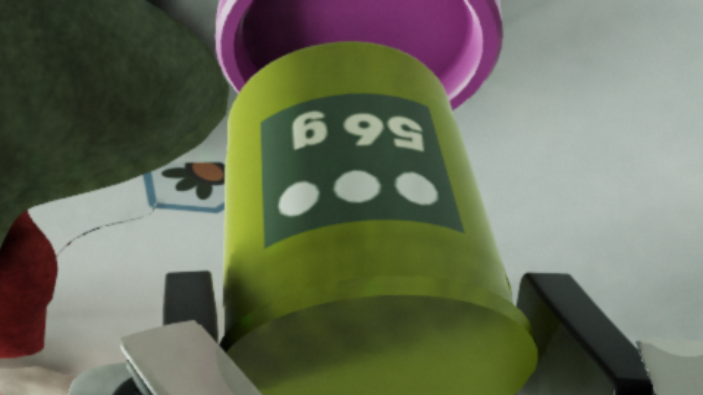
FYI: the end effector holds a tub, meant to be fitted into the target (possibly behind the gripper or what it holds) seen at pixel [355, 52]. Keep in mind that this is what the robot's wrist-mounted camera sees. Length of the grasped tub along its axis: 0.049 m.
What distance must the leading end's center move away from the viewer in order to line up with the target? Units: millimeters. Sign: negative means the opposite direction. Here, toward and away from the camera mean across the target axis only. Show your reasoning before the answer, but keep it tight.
Leading end at [336, 116], target at [355, 52]
Gap along the axis ≈ 15.3 mm
Pushed straight in, it lands at [339, 47]
Its miss has a component of 4.7 px toward the viewer
Scale that way ≈ 3.91 px/mm
Offset = 4.7 / 3.91 = 1.2 mm
Answer: +1.2
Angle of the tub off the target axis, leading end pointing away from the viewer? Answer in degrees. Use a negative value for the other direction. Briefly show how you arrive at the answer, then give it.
Leading end at [336, 116]
30 mm back along its center line: [350, 265]
If it were straight, that would be at [329, 267]
The difference has a component of 1.6 px toward the viewer
At about 3.31 px/mm, that's 1.6 / 3.31 = 0.5 mm
Its tail end leans asin(0.5 / 30) = 1° that way, so its leading end points away from the viewer
Answer: +1
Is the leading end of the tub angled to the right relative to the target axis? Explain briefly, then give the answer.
Leading end at [336, 116]
30 mm back along its center line: [350, 265]
If it were straight, that would be at [329, 267]
The difference has a component of 20.9 px to the right
At about 6.46 px/mm, that's 20.9 / 6.46 = 3.2 mm
Its tail end leans asin(3.2 / 30) = 6° that way, so its leading end points to the left
Answer: no
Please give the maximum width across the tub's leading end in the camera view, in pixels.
221 px
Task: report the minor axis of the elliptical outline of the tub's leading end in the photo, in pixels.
141 px
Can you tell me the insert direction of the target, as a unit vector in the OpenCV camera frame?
[0.11, -0.88, 0.47]
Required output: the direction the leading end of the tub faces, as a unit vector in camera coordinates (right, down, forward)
[0.00, -0.87, 0.50]
